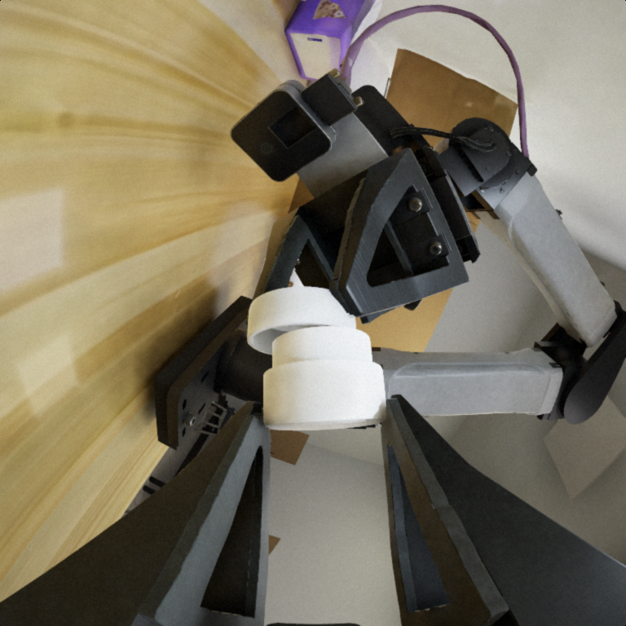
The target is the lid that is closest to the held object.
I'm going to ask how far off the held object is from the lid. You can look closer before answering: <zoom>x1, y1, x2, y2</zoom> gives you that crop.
<zoom>220, 220, 470, 470</zoom>
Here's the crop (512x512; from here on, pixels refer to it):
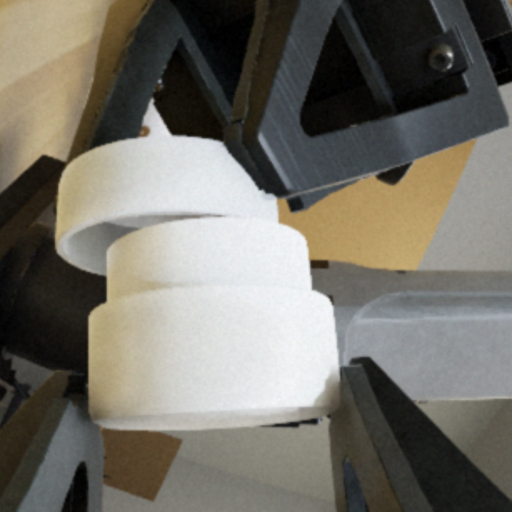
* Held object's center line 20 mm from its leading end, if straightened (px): (211,393)
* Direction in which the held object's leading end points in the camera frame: [-0.05, -0.91, 0.41]

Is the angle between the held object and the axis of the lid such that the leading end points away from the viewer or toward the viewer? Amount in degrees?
Away, 1°
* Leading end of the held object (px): (207,254)

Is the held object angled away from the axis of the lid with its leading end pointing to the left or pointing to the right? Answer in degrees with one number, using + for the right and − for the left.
-1

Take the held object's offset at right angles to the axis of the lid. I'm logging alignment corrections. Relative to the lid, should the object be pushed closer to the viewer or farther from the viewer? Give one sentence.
It should be pushed farther from the viewer.

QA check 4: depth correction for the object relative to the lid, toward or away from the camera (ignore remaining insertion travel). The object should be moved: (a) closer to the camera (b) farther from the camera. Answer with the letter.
b
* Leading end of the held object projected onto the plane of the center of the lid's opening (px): (206,244)
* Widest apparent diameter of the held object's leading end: 200 px
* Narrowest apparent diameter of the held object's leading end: 64 px
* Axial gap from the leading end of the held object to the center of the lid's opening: 1.5 mm
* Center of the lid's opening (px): (167,252)
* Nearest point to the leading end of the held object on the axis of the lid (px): (167,261)

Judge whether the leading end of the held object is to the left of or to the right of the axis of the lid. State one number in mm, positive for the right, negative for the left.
5.8
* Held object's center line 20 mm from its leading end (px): (214,393)
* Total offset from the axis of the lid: 6.5 mm
